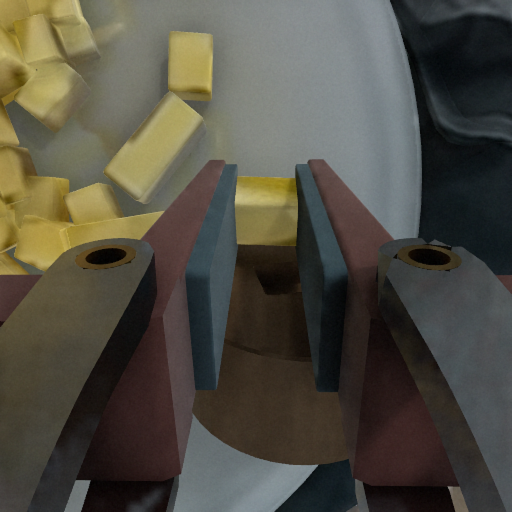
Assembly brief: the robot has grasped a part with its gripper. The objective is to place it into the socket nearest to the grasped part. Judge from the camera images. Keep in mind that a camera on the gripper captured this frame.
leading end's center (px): (262, 230)
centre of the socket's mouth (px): (299, 275)
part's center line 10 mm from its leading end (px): (263, 196)
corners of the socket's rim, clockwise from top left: (251, 265), (327, 257), (350, 285), (266, 296)
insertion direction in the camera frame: [-0.02, 0.88, 0.47]
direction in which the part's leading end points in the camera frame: [-0.03, 0.77, 0.64]
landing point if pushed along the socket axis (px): (261, 264)
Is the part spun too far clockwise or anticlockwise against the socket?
clockwise
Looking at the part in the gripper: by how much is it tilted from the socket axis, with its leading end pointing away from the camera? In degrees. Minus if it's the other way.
+11.7
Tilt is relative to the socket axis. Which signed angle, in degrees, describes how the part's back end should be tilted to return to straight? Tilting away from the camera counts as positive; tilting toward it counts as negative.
+11.7°
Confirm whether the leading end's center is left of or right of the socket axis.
left
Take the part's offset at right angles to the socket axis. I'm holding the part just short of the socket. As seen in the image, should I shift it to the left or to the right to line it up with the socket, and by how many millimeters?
To the right, 10.0 mm
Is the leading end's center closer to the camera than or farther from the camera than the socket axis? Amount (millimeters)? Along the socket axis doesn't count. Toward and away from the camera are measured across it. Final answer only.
farther, 4.7 mm
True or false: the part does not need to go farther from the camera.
True
